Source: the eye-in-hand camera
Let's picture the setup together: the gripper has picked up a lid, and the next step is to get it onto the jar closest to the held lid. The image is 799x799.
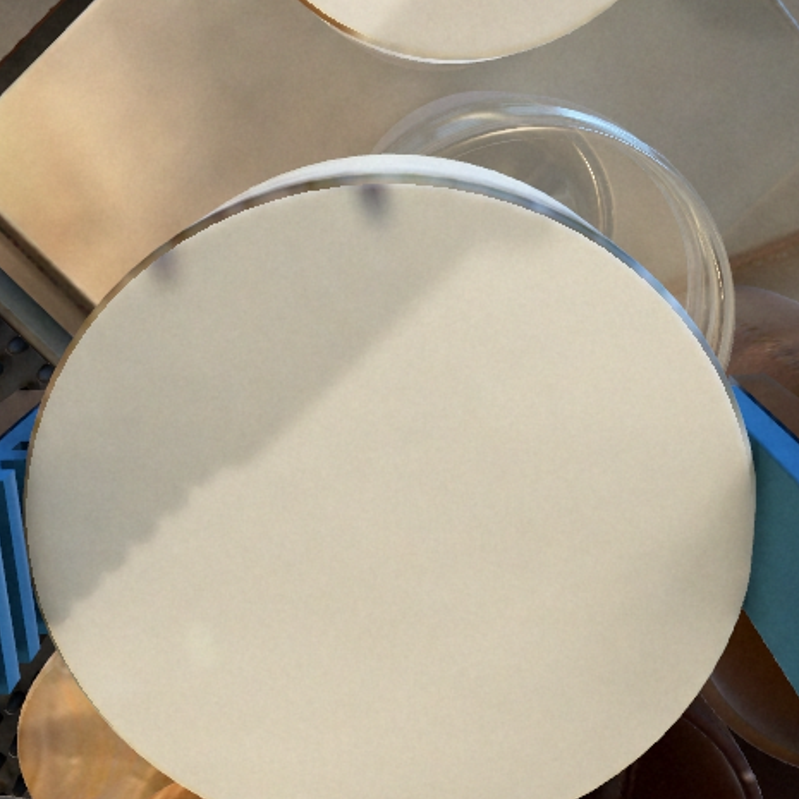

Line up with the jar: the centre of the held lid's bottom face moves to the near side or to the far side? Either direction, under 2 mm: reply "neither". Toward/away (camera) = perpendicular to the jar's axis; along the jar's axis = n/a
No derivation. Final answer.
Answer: neither

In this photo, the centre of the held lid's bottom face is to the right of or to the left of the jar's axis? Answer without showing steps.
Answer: left

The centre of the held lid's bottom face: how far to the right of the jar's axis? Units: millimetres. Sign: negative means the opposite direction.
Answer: -19
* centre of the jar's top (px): (533, 329)
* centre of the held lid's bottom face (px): (394, 450)
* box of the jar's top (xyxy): [331, 122, 736, 514]
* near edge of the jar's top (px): (493, 125)
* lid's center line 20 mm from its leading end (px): (390, 544)
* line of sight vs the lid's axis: 23°
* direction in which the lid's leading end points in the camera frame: [0.00, -0.25, 0.97]
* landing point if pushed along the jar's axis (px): (397, 361)
